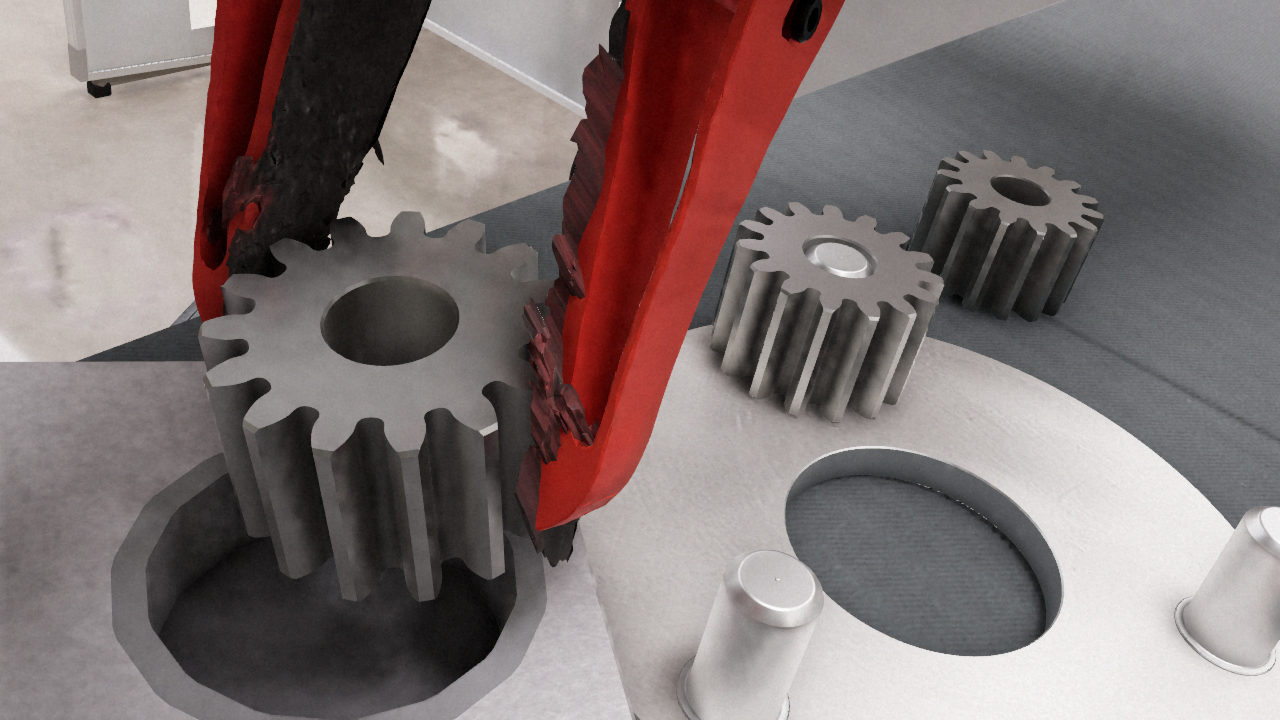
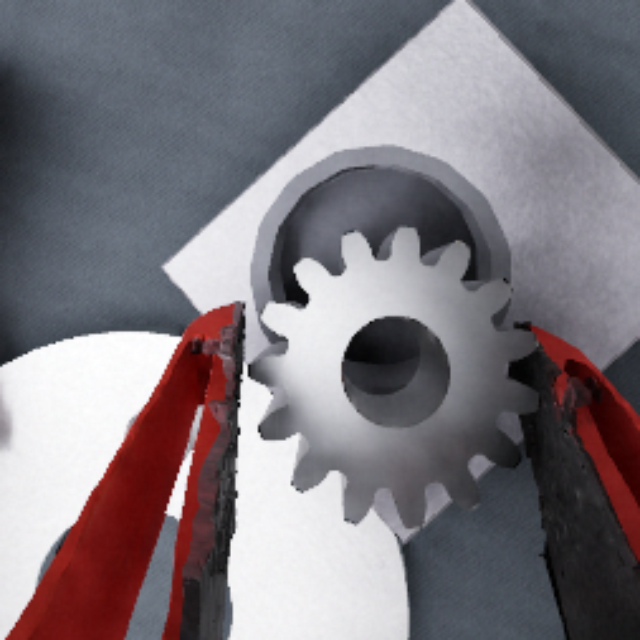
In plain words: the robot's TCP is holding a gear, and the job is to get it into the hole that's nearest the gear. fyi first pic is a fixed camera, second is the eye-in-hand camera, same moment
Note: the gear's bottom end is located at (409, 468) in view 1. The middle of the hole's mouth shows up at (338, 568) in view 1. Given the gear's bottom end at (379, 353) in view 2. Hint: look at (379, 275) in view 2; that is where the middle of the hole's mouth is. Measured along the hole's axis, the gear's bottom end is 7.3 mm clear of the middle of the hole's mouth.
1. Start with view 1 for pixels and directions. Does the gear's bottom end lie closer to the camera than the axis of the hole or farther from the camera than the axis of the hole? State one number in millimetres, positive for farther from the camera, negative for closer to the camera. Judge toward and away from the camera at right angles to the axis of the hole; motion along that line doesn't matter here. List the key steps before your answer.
Leading end at (409, 468), hole at (338, 568)
Gap along the axis ≈ 7.3 mm
Pushed straight in, it lands at (405, 509)
Its miss has a component of 62.3 px farther from the camera
Scale that way ≈ 5.67 px/mm
Offset = 62.3 / 5.67 = 11.0 mm
Answer: 11.0
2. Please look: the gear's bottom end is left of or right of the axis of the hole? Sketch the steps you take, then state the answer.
Leading end at (409, 468), hole at (338, 568)
Gap along the axis ≈ 7.3 mm
Pushed straight in, it lands at (405, 509)
Its miss has a component of 61.7 px right
Scale that way ≈ 7.98 px/mm
Offset = 61.7 / 7.98 = 7.7 mm
Answer: Right
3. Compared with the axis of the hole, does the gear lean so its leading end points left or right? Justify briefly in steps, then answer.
Leading end at (409, 468)
20 mm back along its center line: (394, 355)
If it were straight, that would be at (421, 345)
The difference has a component of 26.0 px left
At about 8.61 px/mm, that's 26.0 / 8.61 = 3.0 mm
Its rear end leans asin(3.0 / 20) = 9° that way, so its leading end points right
Answer: Right
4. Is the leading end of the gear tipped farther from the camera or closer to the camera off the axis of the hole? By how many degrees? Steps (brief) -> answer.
If it were straight, the gear would be seen about 47° from end-on
It's seen about 42° from end-on
Its rear end leans 47 - 42 = 5° closer to the camera, so its leading end points farther from the camera
Answer: Farther, 5°
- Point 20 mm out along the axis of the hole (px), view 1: (345, 447)
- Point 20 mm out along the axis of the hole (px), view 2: (381, 292)
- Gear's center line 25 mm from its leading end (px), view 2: (395, 370)
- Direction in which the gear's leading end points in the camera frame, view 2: [-0.01, 0.18, 0.98]
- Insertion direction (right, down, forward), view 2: [0.06, 0.02, 1.00]
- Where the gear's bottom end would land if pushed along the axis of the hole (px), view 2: (378, 343)
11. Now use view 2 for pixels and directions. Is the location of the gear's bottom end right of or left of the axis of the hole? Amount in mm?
Left, 0.1 mm
